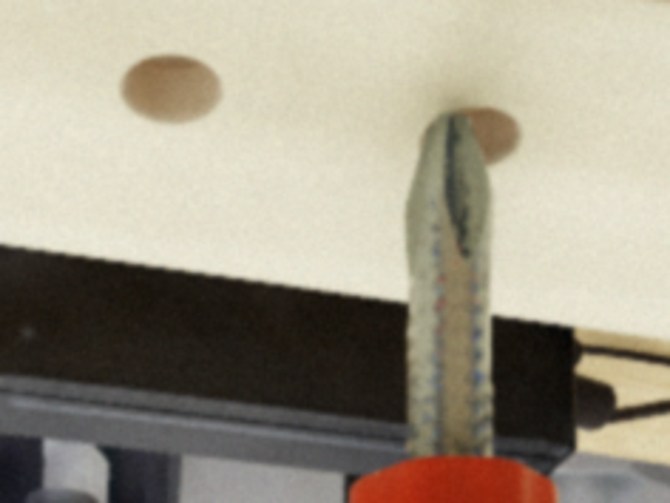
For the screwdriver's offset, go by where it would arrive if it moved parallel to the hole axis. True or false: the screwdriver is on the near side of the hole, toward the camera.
True
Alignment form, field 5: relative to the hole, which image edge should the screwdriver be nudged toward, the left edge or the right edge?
Right edge
